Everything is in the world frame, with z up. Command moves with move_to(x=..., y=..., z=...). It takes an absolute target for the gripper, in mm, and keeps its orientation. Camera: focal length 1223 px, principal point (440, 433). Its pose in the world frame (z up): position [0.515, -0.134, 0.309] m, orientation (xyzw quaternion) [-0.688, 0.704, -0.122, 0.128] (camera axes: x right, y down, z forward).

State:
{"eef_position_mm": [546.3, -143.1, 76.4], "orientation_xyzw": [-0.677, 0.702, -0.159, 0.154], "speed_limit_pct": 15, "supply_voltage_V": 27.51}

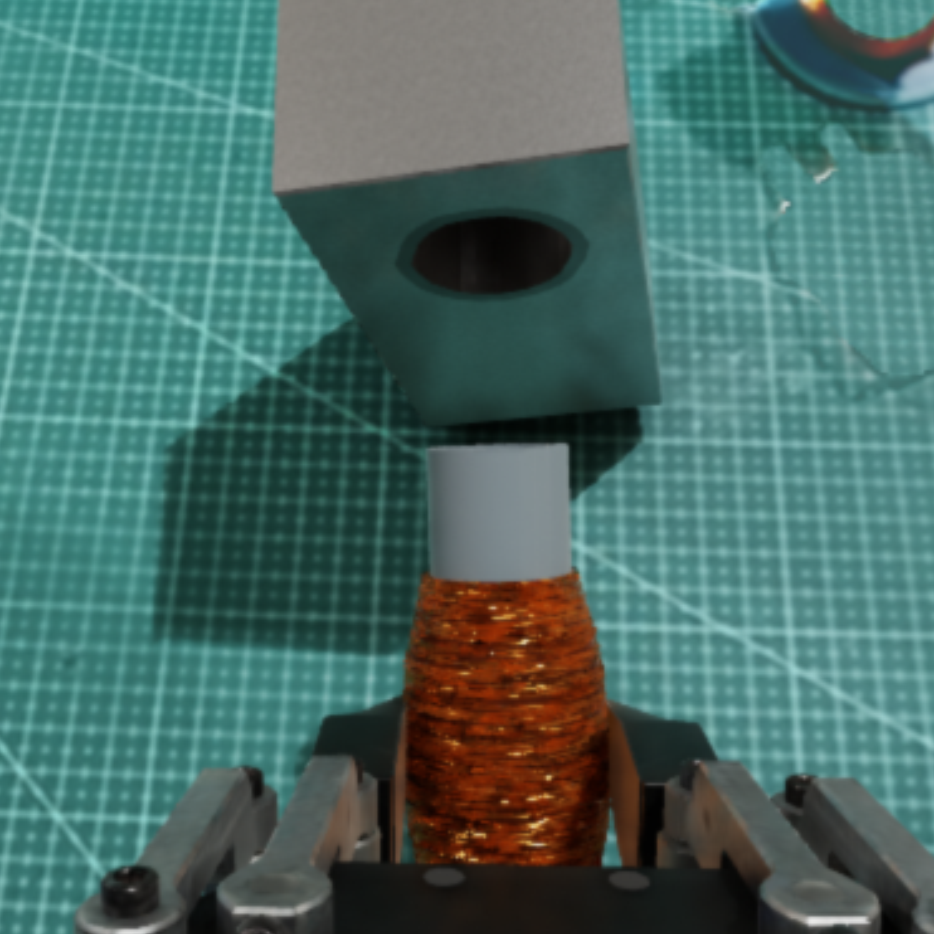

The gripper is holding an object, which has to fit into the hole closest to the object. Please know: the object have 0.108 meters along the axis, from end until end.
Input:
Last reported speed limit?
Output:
15%
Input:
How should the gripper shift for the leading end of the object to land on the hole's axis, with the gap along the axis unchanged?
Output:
move_to(x=546.3, y=-143.5, z=76.3)
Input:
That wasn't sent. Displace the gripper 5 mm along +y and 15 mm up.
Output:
move_to(x=546.3, y=-138.1, z=91.4)
